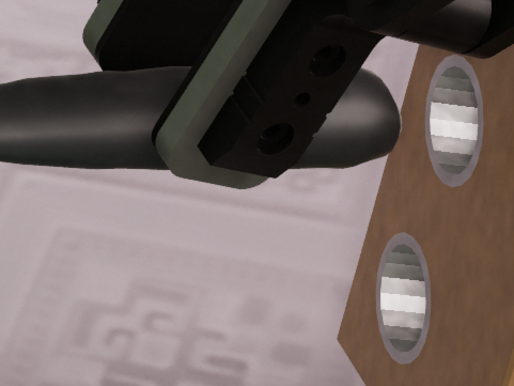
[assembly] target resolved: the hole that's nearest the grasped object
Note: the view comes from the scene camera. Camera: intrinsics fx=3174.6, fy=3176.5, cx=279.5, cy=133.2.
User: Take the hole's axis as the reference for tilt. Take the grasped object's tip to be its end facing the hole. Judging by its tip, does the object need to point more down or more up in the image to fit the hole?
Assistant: down
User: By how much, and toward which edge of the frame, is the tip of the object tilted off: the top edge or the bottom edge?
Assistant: 7° toward the top edge
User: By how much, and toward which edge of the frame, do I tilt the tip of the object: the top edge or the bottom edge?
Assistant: 7° toward the bottom edge
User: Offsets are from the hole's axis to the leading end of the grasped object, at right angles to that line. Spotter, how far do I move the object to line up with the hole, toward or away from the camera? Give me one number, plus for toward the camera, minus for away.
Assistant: -4 mm
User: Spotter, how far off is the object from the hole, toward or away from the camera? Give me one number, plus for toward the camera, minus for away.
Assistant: +4 mm
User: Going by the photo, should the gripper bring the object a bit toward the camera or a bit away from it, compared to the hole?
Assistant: A bit away from the camera, 4 mm.
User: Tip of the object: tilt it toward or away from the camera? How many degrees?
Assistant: Toward, 11°
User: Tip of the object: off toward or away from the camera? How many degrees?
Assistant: Away, 11°
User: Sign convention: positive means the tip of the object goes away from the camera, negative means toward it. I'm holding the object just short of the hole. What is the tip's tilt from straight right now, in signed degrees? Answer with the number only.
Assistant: 11
